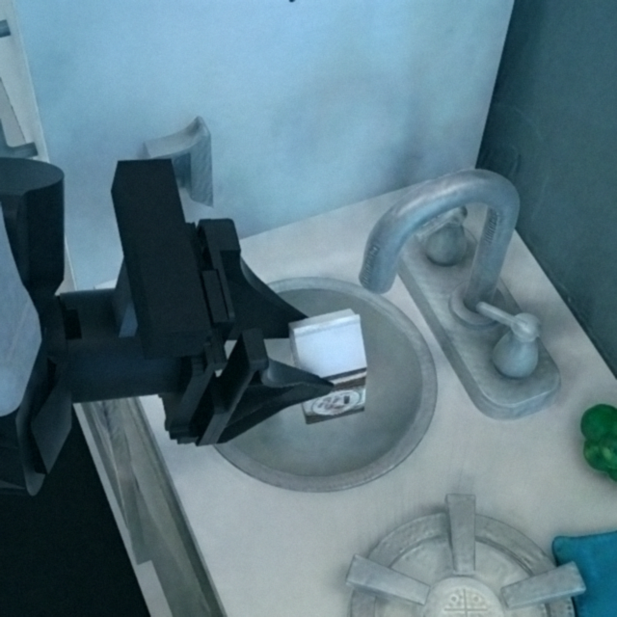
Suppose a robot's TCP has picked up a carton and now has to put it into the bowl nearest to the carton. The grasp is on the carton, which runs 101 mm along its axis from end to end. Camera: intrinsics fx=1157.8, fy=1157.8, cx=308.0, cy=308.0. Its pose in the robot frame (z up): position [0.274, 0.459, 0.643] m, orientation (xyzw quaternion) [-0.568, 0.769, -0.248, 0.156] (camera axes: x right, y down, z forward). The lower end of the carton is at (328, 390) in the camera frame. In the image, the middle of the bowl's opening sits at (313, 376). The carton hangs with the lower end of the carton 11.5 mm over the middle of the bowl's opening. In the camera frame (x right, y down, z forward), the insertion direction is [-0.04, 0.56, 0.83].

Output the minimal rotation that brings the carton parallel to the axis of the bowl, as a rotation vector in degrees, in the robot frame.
[6, 7, 0]
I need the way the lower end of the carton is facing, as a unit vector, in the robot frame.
[0.12, -0.11, -0.99]
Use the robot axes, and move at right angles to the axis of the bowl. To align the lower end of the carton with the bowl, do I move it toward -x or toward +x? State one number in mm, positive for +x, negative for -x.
18.4
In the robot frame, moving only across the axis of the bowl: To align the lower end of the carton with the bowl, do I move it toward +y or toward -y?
+y
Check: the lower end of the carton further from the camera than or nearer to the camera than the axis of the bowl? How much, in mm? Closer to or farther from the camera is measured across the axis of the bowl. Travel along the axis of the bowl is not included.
15.8 mm nearer
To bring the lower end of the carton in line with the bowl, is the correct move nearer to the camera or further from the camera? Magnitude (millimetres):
15.8 mm further
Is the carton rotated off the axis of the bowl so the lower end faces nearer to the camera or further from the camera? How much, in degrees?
9° further
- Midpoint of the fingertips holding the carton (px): (322, 356)
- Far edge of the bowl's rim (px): (323, 288)
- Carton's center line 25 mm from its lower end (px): (328, 375)
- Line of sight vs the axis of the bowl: 31°
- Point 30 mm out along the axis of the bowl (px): (316, 352)
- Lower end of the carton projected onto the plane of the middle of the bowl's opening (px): (327, 399)
